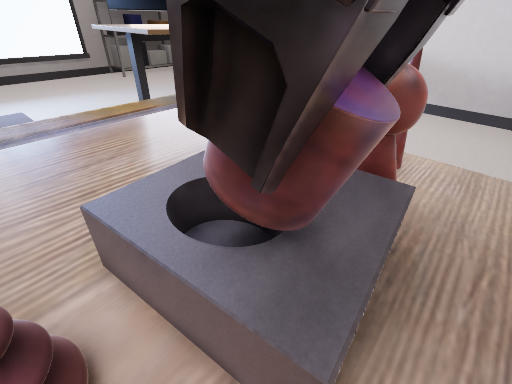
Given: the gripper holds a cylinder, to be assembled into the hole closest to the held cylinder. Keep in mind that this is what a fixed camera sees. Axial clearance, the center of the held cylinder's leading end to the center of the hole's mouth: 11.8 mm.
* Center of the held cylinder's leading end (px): (260, 180)
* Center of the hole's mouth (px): (227, 204)
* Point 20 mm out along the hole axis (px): (225, 154)
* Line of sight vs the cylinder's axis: 48.3°
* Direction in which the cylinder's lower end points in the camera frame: [-0.35, 0.62, 0.70]

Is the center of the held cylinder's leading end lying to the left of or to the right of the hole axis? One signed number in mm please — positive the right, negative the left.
11.5

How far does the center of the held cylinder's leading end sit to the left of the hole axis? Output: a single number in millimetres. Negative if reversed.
-11.5

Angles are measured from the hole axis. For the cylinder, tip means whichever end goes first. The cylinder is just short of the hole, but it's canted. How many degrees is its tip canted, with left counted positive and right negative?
+18.4°

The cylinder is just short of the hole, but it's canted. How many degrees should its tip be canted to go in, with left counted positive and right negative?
-18.4°

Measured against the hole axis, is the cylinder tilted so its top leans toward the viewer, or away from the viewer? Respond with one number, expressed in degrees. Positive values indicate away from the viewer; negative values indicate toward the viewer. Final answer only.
-15.9

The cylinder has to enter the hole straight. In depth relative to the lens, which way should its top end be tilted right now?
Away from the lens

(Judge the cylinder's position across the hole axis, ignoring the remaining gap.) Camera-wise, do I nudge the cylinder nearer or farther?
farther

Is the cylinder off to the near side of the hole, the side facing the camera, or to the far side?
near
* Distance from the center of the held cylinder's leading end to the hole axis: 11.8 mm
